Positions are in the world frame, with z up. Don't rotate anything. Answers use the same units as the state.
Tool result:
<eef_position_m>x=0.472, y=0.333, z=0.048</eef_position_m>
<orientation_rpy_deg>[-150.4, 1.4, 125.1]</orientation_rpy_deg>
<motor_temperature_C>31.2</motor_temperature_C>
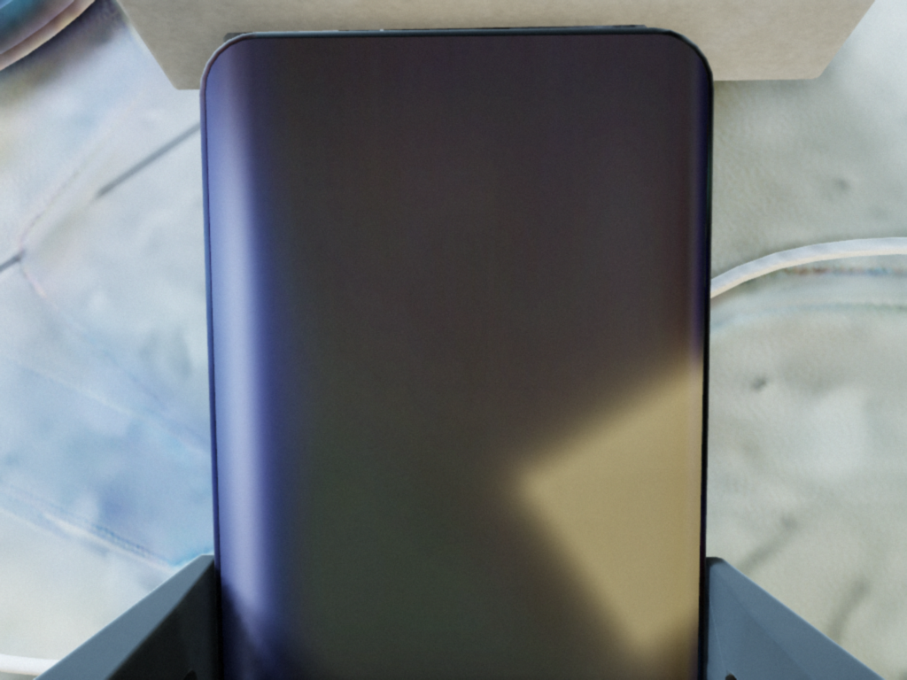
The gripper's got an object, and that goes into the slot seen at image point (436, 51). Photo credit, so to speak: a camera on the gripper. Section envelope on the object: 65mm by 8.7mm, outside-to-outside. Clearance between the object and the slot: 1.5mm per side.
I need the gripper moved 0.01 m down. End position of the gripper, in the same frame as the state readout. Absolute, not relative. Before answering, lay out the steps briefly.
Now at x=0.472, y=0.333, z=0.048
Move by x=0.000, y=0.000, z=-0.010
x: 0.472 + 0.000 = 0.472
y: 0.333 + 0.000 = 0.333
z: 0.048 - 0.010 = 0.038
Final answer: x=0.472, y=0.333, z=0.038
